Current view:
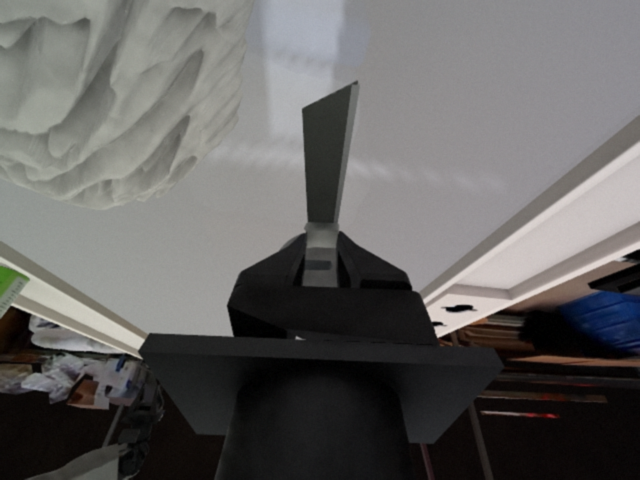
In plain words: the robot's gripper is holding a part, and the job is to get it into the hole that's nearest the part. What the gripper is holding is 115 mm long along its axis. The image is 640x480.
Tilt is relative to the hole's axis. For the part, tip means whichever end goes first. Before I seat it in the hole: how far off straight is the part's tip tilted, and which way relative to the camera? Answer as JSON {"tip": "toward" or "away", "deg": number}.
{"tip": "away", "deg": 8.4}
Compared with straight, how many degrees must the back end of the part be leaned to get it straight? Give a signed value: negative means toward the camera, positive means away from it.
+8.4°
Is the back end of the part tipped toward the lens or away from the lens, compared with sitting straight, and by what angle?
Toward the lens, 8.4°
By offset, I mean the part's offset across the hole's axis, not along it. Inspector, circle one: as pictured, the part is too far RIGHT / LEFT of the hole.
Right
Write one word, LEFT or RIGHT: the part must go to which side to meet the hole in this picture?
LEFT
